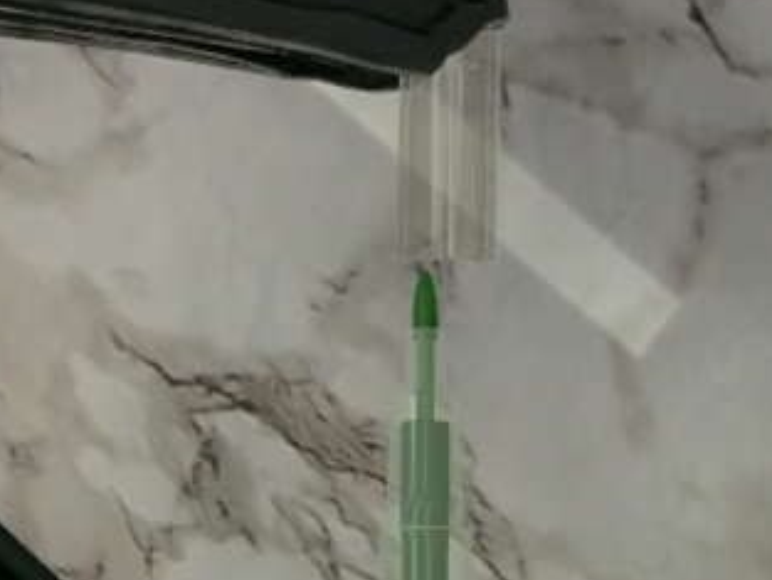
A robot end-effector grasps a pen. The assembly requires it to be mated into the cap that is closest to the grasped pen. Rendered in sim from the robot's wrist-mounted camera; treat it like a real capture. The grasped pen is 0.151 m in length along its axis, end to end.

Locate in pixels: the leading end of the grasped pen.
(425, 269)
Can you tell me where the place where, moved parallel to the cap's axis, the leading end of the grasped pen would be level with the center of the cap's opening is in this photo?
(425, 259)
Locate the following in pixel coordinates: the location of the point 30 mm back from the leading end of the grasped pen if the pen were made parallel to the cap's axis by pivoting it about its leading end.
(421, 550)
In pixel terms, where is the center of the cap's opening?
(445, 260)
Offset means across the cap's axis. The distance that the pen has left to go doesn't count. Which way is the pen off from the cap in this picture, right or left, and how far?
Left, 2.1 mm
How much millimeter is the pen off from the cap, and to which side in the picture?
2.1 mm to the left
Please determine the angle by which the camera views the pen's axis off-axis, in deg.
79 degrees
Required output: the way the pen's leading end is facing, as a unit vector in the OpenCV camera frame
[0.00, -1.00, -0.03]
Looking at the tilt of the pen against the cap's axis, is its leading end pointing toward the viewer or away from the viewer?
Away
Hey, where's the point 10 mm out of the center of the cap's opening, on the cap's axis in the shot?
(444, 358)
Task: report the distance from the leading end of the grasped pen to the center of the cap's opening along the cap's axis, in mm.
1.0 mm
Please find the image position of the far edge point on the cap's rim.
(445, 260)
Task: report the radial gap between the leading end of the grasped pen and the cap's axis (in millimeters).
4.1 mm
